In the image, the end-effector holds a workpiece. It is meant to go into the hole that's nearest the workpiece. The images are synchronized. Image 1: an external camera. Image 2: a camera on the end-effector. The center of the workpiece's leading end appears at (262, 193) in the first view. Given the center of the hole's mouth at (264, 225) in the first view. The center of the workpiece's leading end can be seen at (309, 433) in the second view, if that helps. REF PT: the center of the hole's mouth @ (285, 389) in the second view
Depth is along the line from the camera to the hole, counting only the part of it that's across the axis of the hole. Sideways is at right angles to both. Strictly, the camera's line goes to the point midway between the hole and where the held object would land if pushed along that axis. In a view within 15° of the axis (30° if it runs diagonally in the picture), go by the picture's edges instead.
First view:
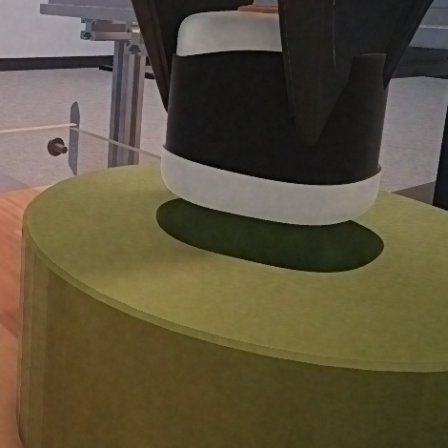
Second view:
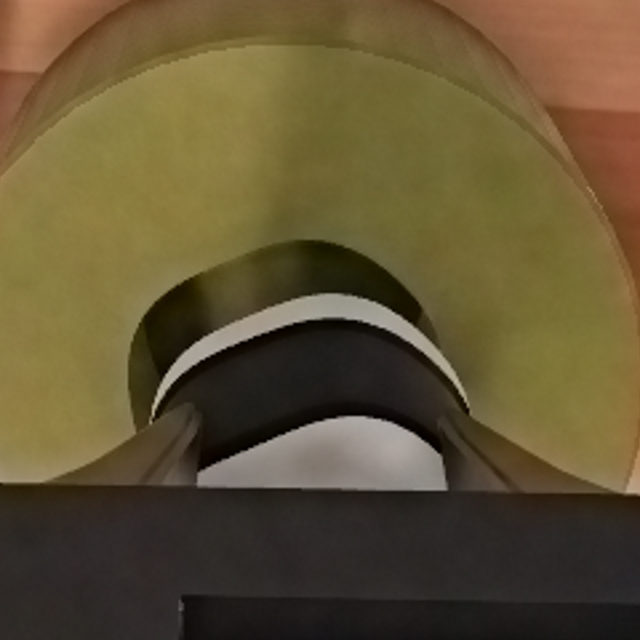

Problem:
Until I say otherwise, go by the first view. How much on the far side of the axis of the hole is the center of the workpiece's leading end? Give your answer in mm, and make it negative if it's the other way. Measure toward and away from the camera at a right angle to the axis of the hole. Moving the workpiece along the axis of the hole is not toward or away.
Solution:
+3.6
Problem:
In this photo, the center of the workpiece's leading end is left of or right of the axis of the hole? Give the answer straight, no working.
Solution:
left
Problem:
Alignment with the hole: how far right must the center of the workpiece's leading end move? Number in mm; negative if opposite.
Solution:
+0.9
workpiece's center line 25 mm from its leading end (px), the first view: (277, 50)
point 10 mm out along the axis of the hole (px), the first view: (270, 169)
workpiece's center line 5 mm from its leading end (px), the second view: (311, 458)
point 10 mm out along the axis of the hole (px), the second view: (286, 438)
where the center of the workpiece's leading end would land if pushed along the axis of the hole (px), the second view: (308, 410)
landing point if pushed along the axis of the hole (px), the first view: (259, 218)
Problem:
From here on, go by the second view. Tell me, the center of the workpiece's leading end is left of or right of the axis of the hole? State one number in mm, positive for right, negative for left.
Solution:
+2.5
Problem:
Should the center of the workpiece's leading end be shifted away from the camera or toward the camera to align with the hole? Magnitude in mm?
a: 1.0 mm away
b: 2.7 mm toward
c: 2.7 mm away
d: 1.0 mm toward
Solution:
b
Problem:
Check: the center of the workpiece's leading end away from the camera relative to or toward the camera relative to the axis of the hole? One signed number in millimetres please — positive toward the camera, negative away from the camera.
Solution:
-2.7
